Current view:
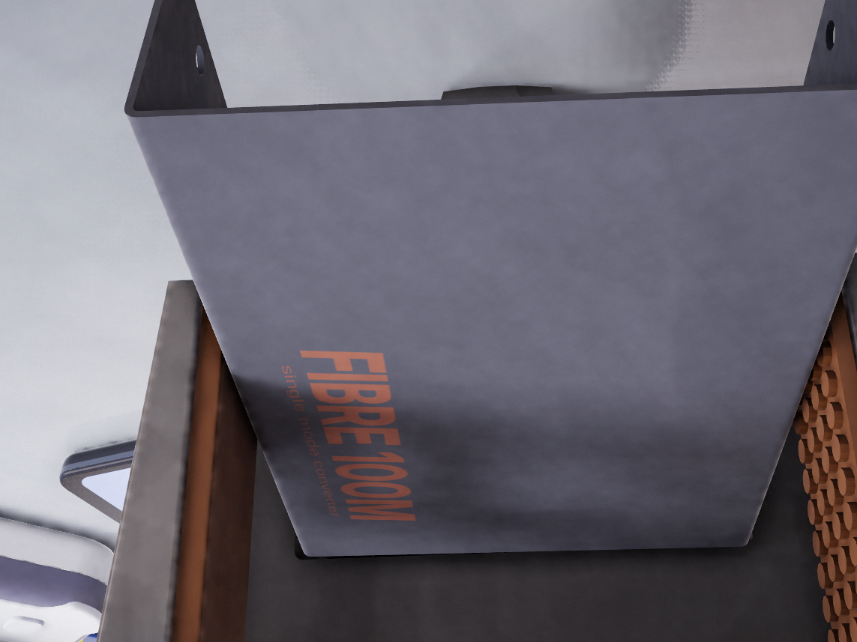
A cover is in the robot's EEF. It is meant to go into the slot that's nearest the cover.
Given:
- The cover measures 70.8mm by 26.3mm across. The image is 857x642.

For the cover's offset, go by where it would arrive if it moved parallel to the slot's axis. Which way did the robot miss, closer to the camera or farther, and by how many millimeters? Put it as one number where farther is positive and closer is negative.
-4.5 mm

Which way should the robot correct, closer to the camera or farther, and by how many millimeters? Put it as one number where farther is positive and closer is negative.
+4.5 mm

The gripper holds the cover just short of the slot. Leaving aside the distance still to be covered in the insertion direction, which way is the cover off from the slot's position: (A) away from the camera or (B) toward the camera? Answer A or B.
B
